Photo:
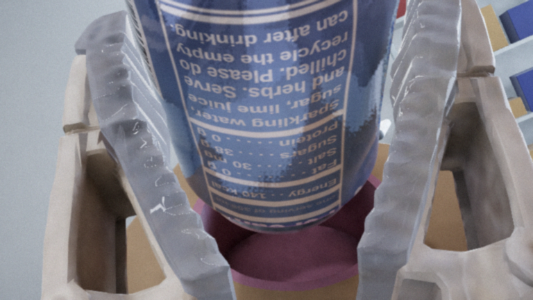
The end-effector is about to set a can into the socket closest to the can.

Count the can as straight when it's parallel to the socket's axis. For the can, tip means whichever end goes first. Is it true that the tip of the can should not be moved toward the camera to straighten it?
No

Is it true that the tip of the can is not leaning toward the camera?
Yes

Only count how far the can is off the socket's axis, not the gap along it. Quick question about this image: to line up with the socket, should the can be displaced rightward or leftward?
It should be displaced rightward.

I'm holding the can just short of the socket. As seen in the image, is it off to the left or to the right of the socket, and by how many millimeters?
To the left, 3.0 mm

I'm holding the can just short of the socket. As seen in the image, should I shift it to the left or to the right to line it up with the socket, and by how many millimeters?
To the right, 3.0 mm
